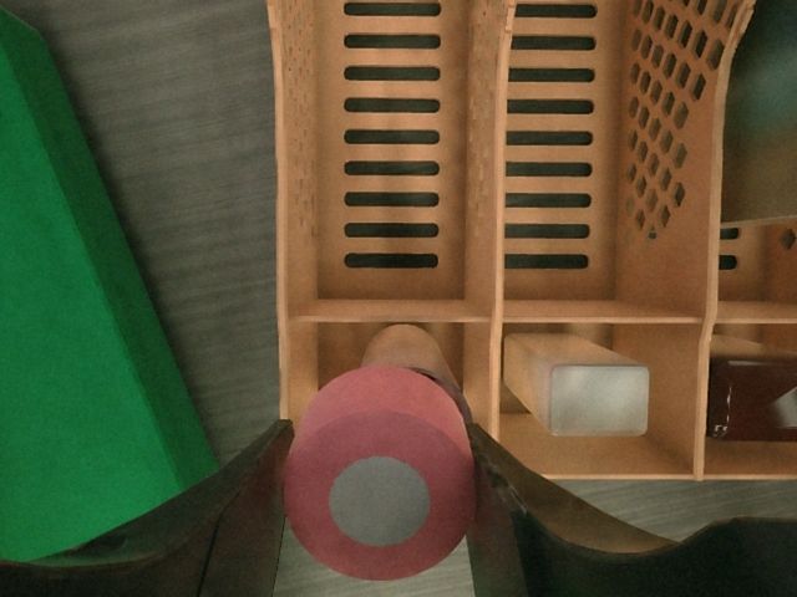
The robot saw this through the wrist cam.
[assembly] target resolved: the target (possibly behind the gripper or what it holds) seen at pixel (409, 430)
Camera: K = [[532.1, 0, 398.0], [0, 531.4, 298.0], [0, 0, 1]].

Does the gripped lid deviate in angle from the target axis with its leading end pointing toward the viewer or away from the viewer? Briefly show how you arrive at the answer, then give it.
If it were straight, the gripped lid would be seen about 20° from end-on
It's seen about 28° from end-on
Its rear end leans 28 - 20 = 8° away from the viewer, so its leading end points toward the viewer
Answer: Toward
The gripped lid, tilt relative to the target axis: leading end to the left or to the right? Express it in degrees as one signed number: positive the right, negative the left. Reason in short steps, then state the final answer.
Leading end at (382,445)
20 mm back along its center line: (380,489)
If it were straight, that would be at (380,476)
The difference has a component of 0.7 px to the left
At about 4.45 px/mm, that's 0.7 / 4.45 = 0.2 mm
Its rear end leans asin(0.2 / 20) = 1° that way, so its leading end points to the right
Answer: +1
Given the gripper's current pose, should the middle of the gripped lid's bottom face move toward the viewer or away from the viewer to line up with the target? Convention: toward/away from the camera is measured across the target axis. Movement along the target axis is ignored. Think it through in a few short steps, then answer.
Leading end at (382,445), target at (409,430)
Gap along the axis ≈ 30.3 mm
Pushed straight on, it lands at (384,412)
Its miss has a component of 18.8 px toward the viewer
Scale that way ≈ 3.07 px/mm
Offset = 18.8 / 3.07 = 6.1 mm
Answer: Away
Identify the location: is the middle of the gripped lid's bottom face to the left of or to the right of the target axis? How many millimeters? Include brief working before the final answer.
Leading end at (382,445), target at (409,430)
Gap along the axis ≈ 30.3 mm
Pushed straight on, it lands at (384,412)
Its miss has a component of 24.5 px to the left
Scale that way ≈ 3.13 px/mm
Offset = 24.5 / 3.13 = 7.8 mm
Answer: 7.8 mm left
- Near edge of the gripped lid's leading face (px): (379,365)
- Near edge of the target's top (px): (407,366)
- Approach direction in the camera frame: [-0.01, -0.07, 1.00]
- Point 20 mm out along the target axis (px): (411,453)
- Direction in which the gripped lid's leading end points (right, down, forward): [-0.01, -0.22, 0.98]
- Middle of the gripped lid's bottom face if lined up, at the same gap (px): (412,467)
